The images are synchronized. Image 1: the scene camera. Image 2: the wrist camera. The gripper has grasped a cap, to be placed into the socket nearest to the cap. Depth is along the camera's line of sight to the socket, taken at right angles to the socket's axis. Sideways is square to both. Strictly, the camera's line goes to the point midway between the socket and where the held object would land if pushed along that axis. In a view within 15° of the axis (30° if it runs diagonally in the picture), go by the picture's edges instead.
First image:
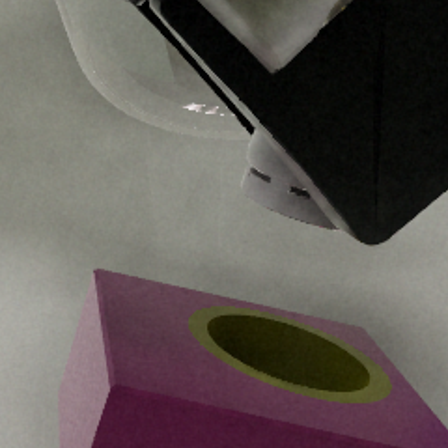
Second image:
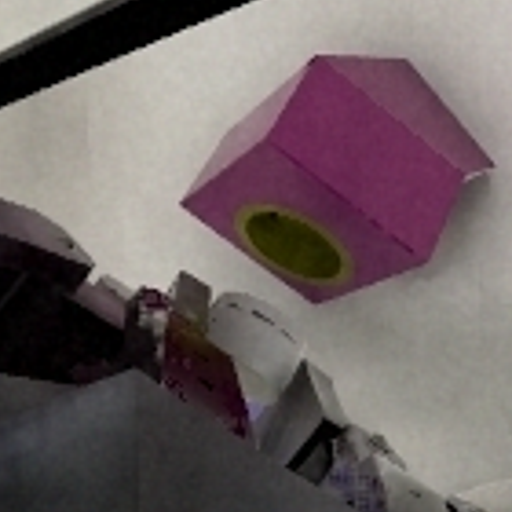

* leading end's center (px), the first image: (318, 207)
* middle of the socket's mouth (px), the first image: (287, 350)
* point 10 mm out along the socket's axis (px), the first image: (314, 285)
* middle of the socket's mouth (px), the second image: (292, 247)
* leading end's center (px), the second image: (260, 322)
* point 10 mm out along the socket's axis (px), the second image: (272, 283)
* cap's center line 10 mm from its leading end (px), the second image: (237, 361)
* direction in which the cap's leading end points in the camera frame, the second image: [0.46, -0.64, 0.61]
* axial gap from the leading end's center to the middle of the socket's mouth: 20 mm
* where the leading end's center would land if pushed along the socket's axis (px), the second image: (303, 245)
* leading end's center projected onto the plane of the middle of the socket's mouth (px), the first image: (262, 342)
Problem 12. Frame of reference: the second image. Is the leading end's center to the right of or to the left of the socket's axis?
right
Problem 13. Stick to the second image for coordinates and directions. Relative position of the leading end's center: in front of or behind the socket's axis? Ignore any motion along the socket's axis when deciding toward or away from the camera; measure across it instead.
in front
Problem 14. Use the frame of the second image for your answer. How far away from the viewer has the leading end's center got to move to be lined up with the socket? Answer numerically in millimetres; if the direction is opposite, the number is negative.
+3
